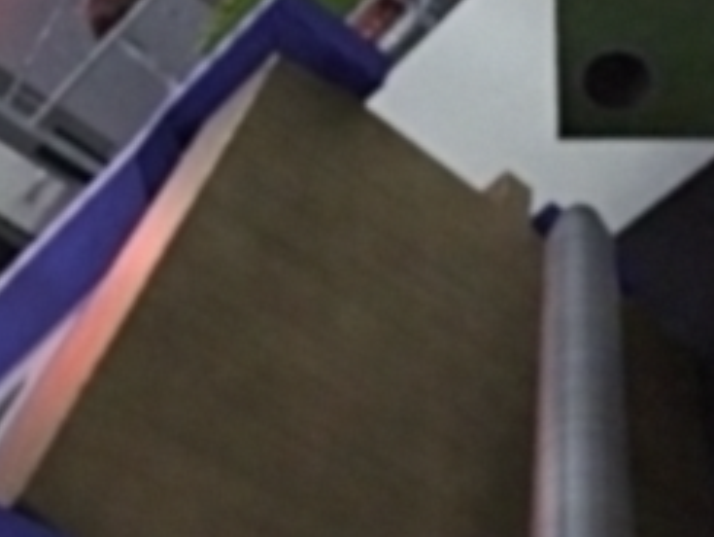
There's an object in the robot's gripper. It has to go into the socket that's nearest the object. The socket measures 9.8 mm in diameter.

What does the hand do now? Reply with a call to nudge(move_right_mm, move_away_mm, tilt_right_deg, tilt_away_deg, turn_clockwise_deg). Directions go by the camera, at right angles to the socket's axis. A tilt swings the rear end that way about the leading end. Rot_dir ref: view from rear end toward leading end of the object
nudge(5.2, -5.0, -1, 9, 0)
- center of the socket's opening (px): (616,80)
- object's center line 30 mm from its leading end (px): (582,446)
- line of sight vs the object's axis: 36°
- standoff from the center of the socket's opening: 20.2 mm
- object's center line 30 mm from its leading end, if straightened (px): (577,486)
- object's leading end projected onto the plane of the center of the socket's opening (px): (580,110)
